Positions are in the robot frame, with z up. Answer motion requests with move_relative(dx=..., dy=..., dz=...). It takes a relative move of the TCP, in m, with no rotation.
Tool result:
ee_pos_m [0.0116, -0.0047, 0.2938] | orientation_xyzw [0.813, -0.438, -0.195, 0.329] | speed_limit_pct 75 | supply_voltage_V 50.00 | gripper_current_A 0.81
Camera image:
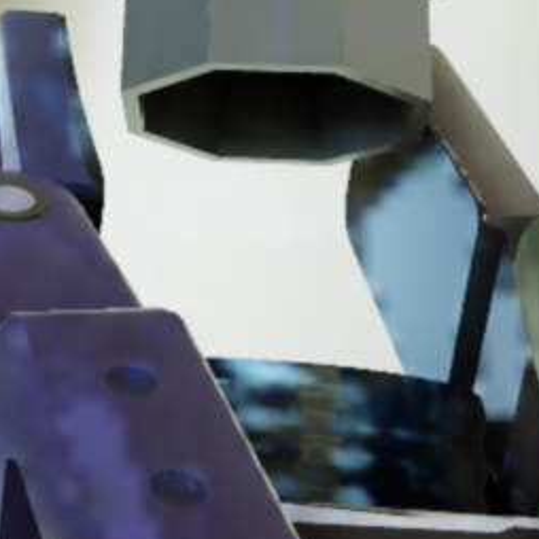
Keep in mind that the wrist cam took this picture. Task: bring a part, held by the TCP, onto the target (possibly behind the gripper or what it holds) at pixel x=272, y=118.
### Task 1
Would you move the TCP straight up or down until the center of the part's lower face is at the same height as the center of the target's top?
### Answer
move_relative(dx=0.0000, dy=0.0000, dz=-0.0223)
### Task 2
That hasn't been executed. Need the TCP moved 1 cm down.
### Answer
move_relative(dx=0.0000, dy=0.0000, dz=-0.0100)
